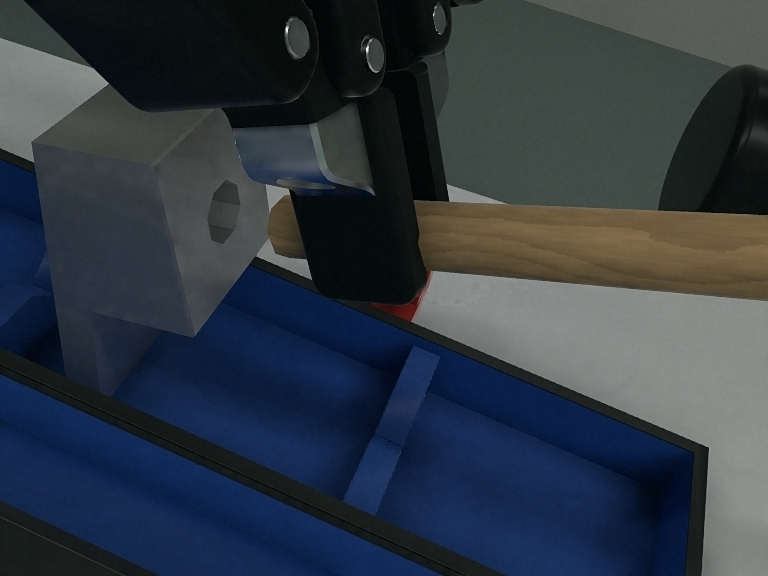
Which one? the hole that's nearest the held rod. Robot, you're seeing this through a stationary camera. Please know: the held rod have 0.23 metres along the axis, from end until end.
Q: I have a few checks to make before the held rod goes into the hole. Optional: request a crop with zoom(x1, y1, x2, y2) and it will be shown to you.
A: zoom(140, 110, 310, 280)
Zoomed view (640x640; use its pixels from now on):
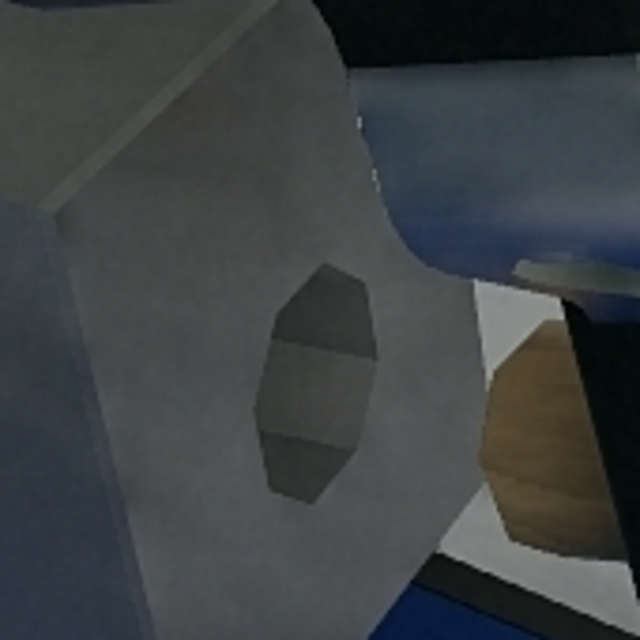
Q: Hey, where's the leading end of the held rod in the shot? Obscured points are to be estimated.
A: (542, 438)
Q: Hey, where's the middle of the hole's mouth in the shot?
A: (318, 384)
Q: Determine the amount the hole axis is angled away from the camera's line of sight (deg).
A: 63 degrees
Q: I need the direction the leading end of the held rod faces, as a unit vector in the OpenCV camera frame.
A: [-0.87, -0.09, 0.48]
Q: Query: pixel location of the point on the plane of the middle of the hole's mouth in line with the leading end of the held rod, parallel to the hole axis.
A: (290, 386)
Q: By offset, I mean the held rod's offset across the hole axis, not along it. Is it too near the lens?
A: Yes
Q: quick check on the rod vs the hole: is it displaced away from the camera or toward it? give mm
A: toward the camera, 3.1 mm
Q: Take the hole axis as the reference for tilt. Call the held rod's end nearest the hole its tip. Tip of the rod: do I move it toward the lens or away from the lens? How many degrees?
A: Toward the lens, 13°
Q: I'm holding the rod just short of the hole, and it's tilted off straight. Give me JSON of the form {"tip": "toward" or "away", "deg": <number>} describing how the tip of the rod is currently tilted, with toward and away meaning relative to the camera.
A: {"tip": "away", "deg": 13}
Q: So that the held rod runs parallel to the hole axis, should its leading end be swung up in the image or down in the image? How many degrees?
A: Up, 6 degrees
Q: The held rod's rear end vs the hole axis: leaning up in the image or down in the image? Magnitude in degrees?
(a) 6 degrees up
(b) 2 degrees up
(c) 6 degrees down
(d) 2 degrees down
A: a
